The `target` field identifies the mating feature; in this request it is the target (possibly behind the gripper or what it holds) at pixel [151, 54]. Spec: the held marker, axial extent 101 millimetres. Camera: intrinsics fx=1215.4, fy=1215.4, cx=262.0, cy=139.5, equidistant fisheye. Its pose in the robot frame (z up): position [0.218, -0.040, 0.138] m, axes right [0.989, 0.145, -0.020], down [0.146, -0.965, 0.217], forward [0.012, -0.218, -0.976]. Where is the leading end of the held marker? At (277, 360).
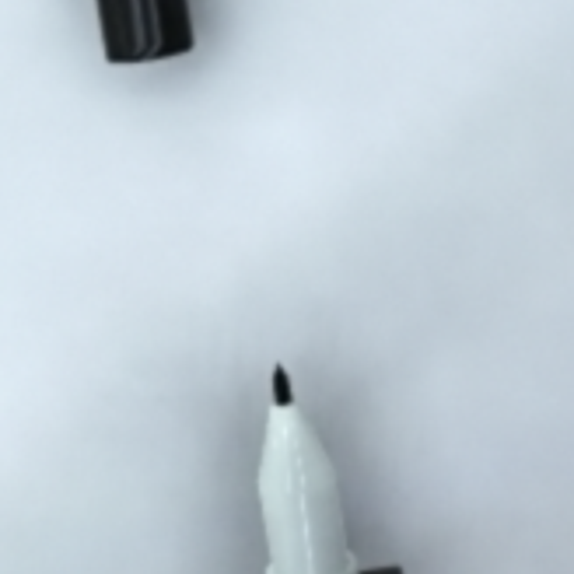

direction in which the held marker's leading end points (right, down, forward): [-0.16, -0.98, -0.14]
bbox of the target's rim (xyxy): [112, 46, 189, 63]
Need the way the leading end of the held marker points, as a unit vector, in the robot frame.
[-0.30, 0.95, -0.08]
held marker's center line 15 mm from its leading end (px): (297, 484)
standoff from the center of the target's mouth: 33.8 mm
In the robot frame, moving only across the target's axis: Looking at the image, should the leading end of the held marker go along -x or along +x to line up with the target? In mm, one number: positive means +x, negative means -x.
-8.7
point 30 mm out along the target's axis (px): (195, 308)
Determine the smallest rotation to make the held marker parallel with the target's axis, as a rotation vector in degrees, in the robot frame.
[4, 1, 0]
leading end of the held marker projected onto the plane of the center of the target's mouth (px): (227, 56)
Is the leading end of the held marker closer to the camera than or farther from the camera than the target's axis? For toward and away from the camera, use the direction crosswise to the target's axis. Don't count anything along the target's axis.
closer
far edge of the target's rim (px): (151, 49)
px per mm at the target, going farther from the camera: 1.2
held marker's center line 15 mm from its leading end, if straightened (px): (296, 479)
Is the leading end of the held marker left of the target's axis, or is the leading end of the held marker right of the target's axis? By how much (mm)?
8.0 mm right
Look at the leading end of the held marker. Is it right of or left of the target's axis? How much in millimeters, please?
8.0 mm right
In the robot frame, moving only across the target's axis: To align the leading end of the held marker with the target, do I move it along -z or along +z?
-z
